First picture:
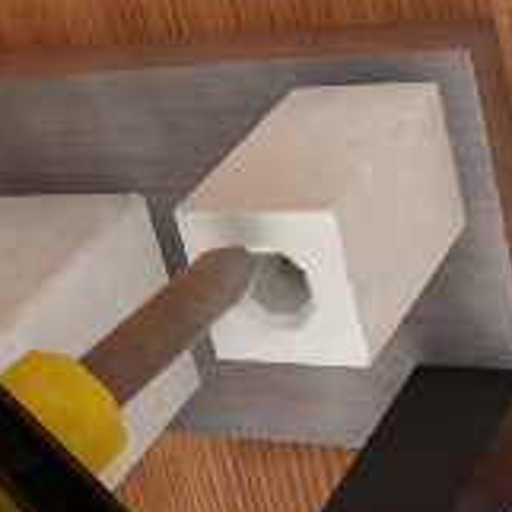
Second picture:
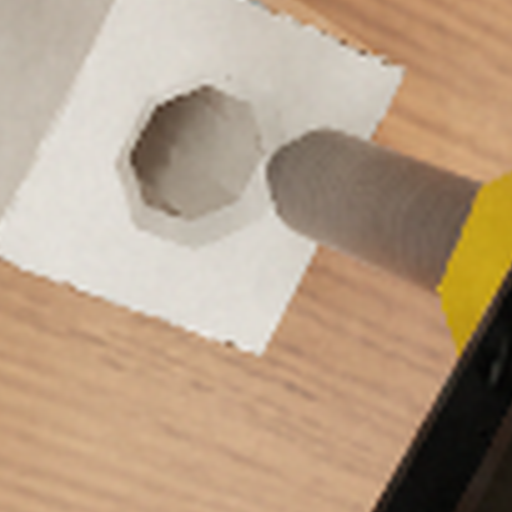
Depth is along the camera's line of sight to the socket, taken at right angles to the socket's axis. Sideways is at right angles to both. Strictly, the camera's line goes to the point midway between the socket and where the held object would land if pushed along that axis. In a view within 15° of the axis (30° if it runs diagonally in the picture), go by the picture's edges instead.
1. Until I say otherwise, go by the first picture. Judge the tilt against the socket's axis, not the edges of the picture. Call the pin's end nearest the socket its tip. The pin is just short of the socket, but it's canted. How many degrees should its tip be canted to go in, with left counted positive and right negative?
+5.6°
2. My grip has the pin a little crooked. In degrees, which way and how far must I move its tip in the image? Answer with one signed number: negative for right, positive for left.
5.6°
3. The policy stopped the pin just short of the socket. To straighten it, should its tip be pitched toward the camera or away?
Its tip should be pitched away from the camera.
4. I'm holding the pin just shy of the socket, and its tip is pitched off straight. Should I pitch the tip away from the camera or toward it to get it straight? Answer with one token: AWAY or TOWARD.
AWAY
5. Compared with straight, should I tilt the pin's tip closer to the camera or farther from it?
Farther from the camera.
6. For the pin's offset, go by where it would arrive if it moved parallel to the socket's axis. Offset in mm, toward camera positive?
2.4 mm
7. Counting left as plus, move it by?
-5.5 mm
